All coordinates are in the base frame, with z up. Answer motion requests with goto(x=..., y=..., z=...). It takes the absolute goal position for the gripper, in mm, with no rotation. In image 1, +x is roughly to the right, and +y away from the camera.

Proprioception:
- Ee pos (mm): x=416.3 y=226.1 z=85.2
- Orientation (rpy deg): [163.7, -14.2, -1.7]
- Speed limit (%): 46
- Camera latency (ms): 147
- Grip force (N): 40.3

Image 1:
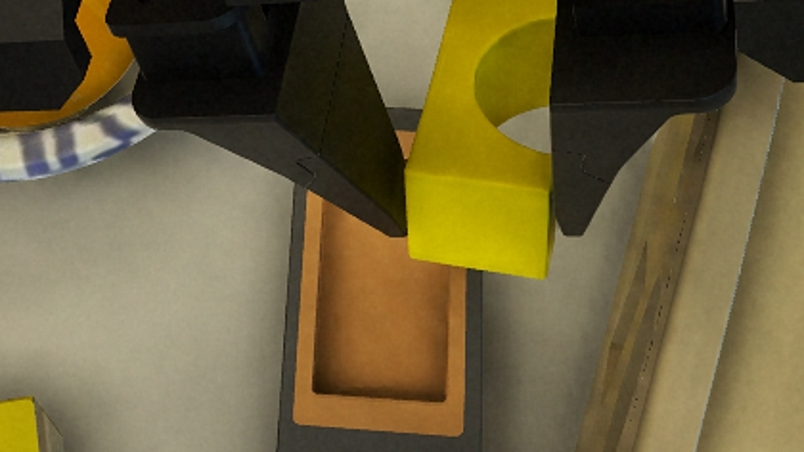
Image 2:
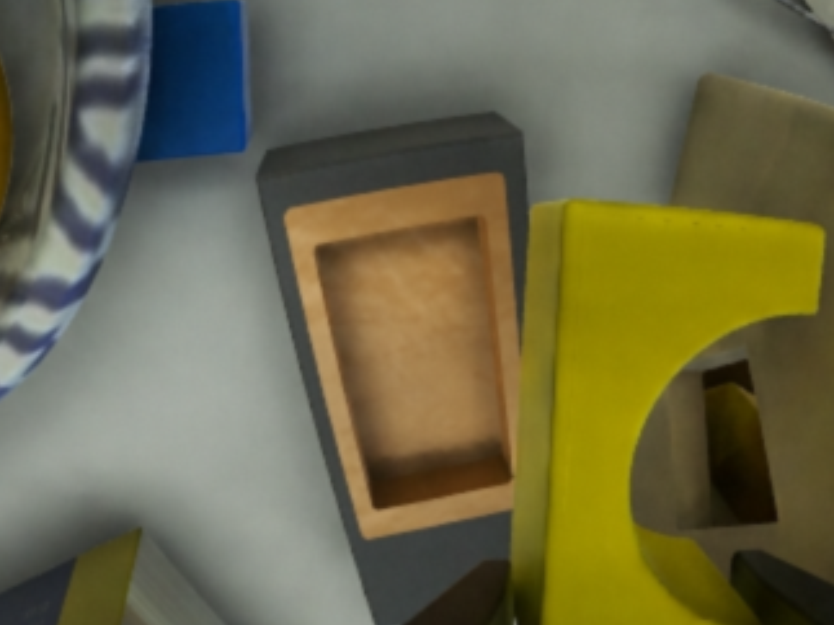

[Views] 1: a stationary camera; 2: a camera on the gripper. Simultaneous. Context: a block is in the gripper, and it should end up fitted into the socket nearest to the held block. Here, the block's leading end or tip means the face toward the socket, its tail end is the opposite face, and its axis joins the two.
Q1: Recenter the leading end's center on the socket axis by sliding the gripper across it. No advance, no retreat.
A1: goto(x=390.9, y=213.6, z=85.2)
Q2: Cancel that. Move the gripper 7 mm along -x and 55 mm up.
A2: goto(x=409.3, y=226.1, z=140.2)
